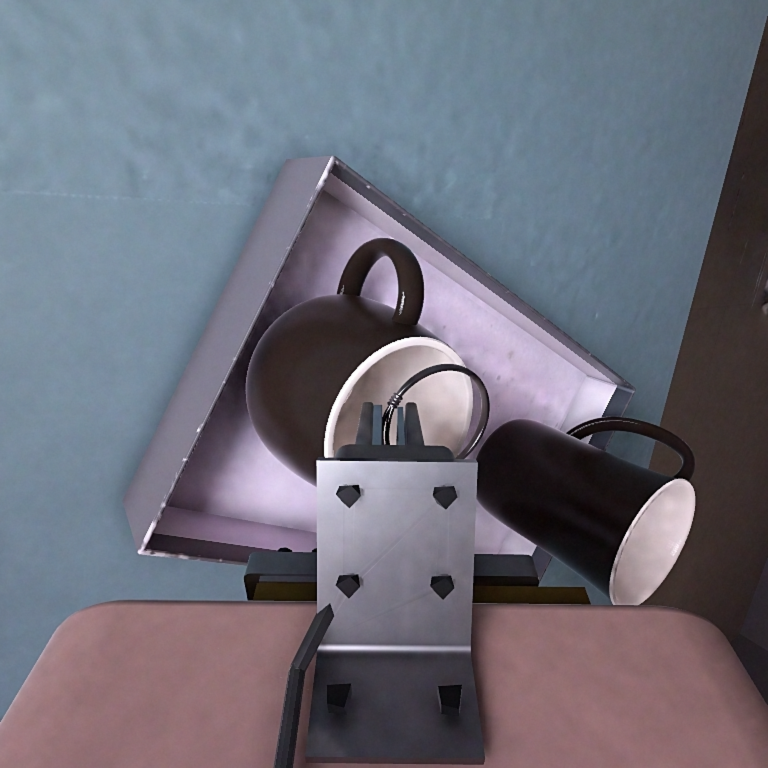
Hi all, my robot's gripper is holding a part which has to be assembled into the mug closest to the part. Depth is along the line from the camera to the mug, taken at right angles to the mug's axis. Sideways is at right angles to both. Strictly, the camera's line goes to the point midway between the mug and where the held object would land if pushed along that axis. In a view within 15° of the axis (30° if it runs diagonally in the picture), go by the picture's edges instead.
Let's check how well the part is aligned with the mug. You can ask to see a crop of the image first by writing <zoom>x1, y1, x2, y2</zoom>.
<zoom>250, 260, 550, 560</zoom>
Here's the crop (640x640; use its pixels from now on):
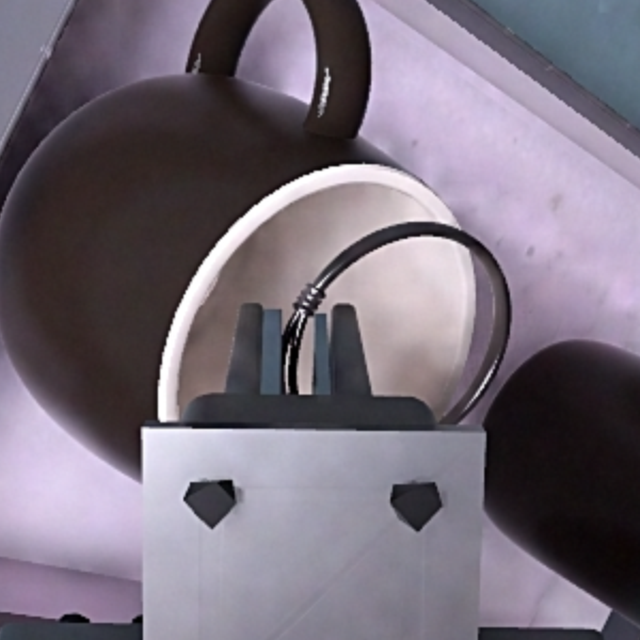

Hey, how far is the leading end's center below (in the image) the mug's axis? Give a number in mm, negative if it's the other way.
-7.1

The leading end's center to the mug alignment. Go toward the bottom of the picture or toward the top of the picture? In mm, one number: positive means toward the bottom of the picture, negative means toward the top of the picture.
7.1

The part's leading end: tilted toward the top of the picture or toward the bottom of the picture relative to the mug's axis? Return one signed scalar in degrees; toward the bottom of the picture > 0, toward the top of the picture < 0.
-7

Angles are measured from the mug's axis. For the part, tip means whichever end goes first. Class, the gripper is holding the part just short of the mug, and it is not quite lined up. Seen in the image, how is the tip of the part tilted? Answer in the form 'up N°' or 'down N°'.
up 7°

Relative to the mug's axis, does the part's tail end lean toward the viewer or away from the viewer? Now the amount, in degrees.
toward, 6 degrees

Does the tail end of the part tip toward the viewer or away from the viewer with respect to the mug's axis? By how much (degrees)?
toward, 6 degrees

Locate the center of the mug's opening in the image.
[334, 357]

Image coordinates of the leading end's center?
[389, 343]

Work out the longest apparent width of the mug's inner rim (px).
361 px

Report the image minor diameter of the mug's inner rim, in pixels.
255 px

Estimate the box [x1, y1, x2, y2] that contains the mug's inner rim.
[177, 186, 465, 520]

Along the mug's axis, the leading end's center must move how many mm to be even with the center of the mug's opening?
10.4 mm

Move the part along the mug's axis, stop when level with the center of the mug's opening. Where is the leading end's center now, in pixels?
[352, 323]
